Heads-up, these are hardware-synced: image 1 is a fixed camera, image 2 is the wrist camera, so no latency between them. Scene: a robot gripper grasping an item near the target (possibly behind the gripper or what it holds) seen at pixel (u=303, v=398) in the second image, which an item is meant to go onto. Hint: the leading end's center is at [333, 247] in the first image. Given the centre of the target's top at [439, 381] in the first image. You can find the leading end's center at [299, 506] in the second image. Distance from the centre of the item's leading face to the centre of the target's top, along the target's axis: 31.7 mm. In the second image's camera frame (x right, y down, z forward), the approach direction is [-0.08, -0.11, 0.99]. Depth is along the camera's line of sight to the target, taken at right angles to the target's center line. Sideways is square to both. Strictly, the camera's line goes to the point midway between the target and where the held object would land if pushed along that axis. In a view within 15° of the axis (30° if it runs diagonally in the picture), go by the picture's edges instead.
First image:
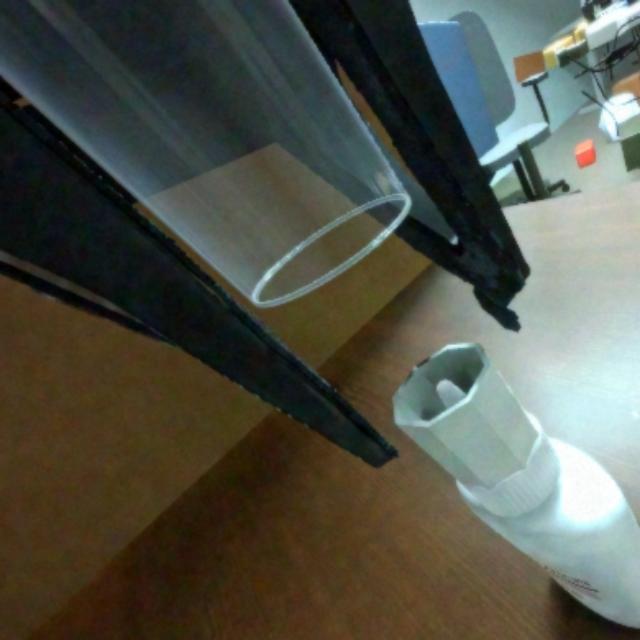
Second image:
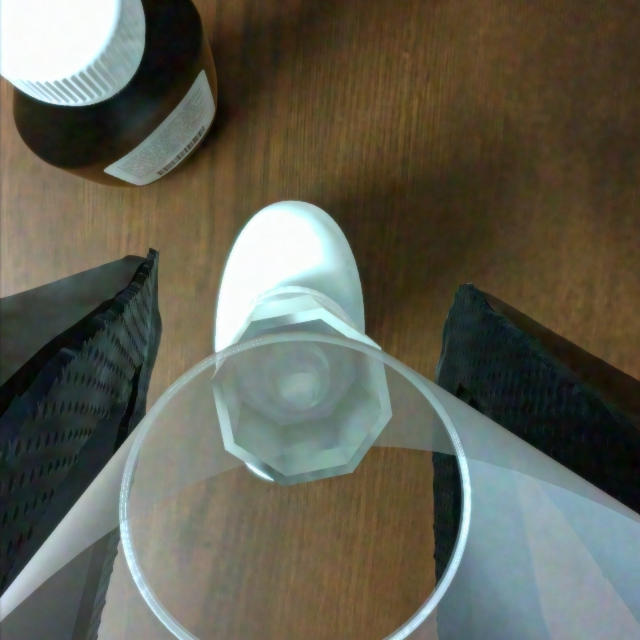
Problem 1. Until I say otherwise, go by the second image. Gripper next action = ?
Swing the item's back end 2.8 degrees down in the image, pivoting on its leading end. Move the item 2.1 mm right and 2.1 mm up in the image. Then slide it straight on.
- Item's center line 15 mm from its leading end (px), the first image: [254, 152]
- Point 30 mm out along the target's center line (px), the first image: [337, 263]
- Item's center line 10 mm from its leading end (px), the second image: [308, 556]
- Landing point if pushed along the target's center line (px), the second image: [288, 413]
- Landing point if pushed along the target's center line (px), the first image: [439, 373]
